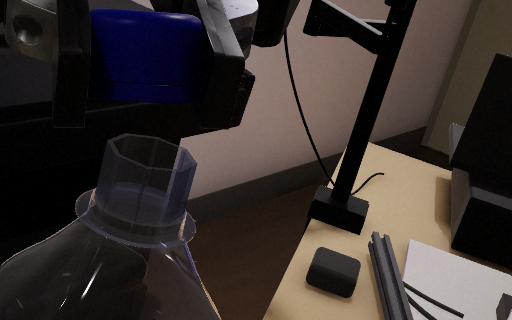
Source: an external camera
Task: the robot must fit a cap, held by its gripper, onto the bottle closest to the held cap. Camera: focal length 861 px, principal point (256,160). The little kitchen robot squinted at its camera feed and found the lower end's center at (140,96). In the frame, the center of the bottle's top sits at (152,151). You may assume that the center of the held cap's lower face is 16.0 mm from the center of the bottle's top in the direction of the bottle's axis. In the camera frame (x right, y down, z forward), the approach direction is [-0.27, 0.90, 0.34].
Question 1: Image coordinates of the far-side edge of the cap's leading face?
(145,92)
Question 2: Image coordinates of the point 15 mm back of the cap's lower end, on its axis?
(143,35)
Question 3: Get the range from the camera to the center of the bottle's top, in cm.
22.5 cm
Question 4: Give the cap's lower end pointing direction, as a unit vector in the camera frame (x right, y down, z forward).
[-0.07, 0.99, 0.15]
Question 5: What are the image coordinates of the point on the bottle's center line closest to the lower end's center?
(167,94)
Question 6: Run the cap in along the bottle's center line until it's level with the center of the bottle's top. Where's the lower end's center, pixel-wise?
(126,155)
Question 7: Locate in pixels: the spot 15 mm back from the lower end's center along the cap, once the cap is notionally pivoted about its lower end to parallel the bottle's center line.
(154,38)
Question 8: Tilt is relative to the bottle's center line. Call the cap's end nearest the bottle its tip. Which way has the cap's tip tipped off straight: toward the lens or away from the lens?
Toward the lens, by 12°.
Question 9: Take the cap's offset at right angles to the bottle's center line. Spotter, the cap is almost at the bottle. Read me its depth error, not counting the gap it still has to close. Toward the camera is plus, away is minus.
+7.3 mm
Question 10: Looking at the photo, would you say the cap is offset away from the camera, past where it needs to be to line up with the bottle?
No
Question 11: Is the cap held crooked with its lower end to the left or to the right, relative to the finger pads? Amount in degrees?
1° left
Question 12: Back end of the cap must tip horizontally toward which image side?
Right
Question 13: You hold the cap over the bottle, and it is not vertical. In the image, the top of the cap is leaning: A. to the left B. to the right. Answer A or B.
A
